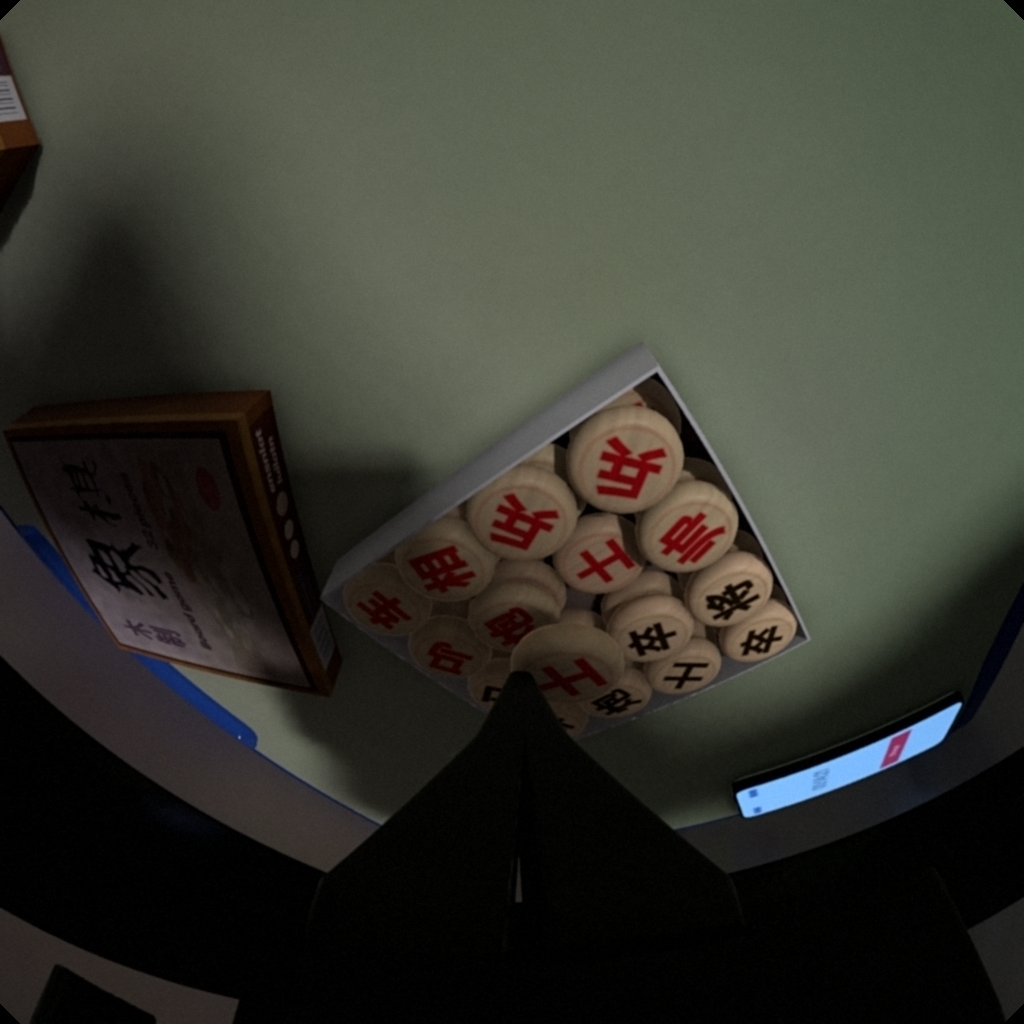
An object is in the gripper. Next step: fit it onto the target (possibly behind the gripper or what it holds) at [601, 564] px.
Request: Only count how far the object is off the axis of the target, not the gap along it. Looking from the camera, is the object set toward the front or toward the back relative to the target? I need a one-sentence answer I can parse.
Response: It is set toward the back.

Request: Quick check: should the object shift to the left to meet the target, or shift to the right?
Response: It should shift to the right.

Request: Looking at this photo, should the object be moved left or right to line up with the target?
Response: It should be moved right.

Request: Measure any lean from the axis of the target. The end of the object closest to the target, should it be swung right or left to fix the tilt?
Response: It should be swung left.

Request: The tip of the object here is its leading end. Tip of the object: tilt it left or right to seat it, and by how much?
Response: Left by 2°

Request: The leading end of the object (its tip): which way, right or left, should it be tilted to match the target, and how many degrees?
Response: Left, 2°
